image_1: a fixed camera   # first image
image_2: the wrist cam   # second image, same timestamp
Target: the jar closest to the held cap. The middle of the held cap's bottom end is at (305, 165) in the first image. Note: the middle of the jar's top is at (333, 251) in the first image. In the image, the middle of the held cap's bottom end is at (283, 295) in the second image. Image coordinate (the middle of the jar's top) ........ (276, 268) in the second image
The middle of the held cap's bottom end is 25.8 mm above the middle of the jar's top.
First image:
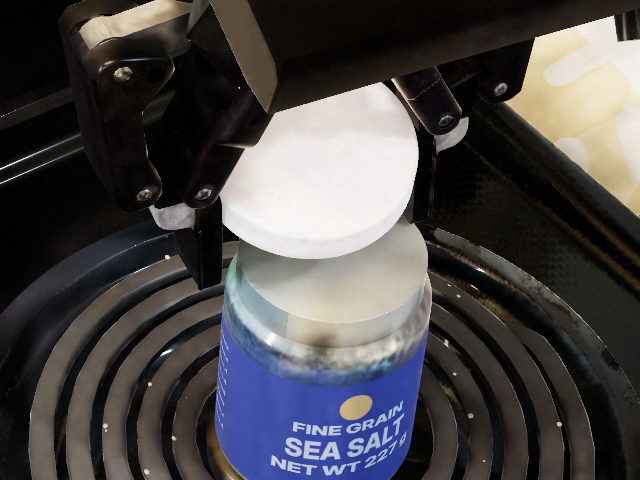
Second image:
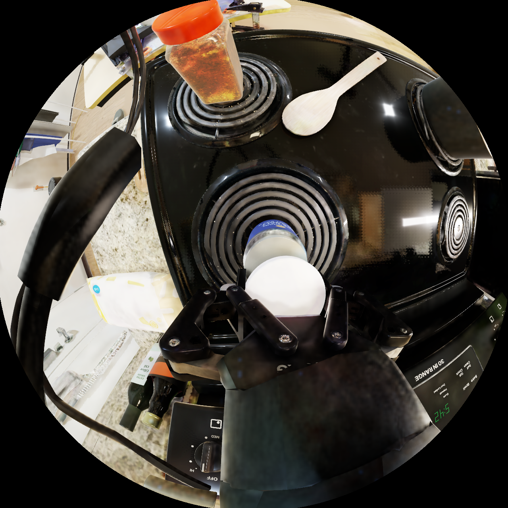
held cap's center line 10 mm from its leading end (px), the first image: (309, 146)
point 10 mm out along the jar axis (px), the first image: (336, 228)
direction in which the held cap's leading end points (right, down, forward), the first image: [-0.11, 0.52, 0.84]
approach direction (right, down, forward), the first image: [-0.08, 0.71, 0.70]
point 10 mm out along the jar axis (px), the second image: (277, 272)
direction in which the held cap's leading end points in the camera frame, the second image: [-0.04, -0.09, 0.99]
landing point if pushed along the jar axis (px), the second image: (280, 281)
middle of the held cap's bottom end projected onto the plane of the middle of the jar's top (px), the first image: (298, 227)

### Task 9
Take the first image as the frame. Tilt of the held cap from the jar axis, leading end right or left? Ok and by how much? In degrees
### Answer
3° left

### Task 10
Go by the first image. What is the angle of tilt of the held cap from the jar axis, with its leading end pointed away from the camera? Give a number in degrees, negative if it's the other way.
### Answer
14

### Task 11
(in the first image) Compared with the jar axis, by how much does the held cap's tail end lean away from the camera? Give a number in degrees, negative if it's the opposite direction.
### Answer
-14

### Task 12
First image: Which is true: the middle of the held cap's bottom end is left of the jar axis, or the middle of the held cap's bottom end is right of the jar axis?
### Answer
left

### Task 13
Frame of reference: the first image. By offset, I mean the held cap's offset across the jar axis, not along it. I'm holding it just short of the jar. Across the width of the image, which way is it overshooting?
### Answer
To the left.

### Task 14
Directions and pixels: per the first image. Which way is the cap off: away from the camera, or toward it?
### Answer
away

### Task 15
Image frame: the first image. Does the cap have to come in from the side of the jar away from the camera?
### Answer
Yes

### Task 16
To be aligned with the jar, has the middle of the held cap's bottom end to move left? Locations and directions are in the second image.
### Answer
yes

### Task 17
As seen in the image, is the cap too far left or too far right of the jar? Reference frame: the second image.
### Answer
Too far right
